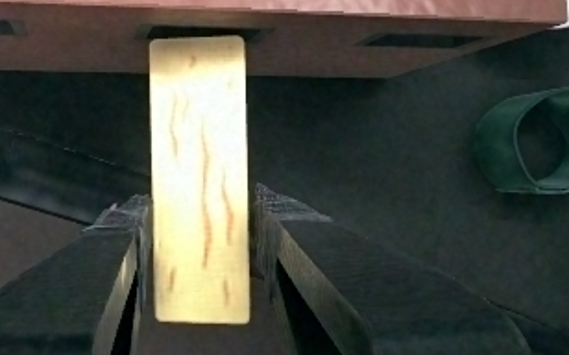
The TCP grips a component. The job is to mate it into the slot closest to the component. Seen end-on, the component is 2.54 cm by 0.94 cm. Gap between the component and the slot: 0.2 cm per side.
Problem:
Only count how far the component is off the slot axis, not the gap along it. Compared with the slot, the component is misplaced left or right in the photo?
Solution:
Left
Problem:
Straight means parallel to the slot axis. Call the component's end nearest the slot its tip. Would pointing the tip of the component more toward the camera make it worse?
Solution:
Yes
